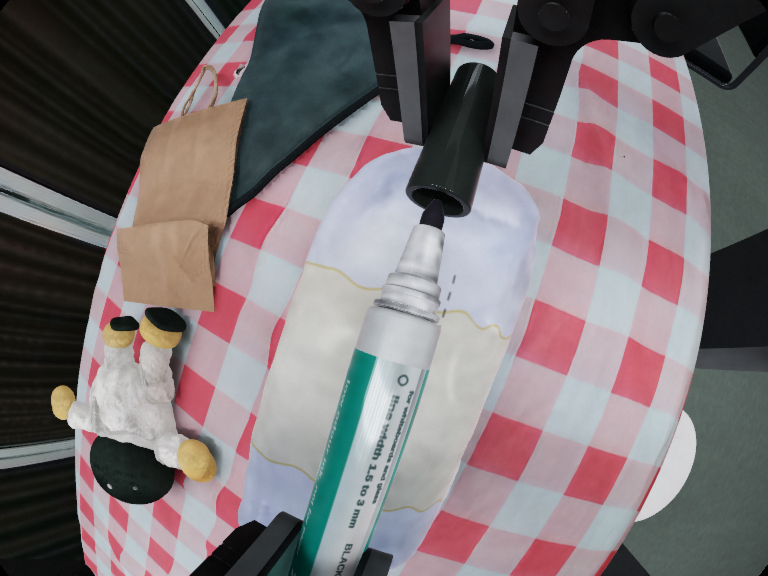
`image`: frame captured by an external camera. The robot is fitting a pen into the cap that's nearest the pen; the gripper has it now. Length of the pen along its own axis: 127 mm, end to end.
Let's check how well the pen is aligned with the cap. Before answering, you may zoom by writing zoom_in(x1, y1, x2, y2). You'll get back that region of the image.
zoom_in(330, 140, 520, 330)
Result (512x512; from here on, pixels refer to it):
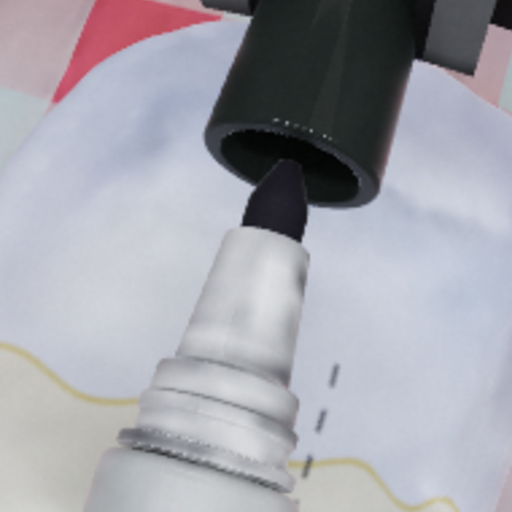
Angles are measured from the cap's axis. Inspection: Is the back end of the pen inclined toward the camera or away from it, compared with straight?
The back end is inclined 2° toward the camera.
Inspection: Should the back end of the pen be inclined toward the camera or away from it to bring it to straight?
The back end should be inclined 2° away from the camera.
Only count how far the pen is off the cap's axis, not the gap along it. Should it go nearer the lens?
No
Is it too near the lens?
Yes
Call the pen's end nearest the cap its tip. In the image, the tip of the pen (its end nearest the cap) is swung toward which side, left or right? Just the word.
left
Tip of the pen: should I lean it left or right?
Right.
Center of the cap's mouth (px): (289, 167)
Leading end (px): (290, 162)
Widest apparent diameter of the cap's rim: 145 px
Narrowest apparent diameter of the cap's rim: 54 px
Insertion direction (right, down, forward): [0.34, -0.94, 0.09]
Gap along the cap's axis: 1 mm
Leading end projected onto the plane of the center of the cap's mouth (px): (295, 147)
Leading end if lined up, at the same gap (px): (284, 182)
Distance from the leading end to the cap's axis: 5 mm
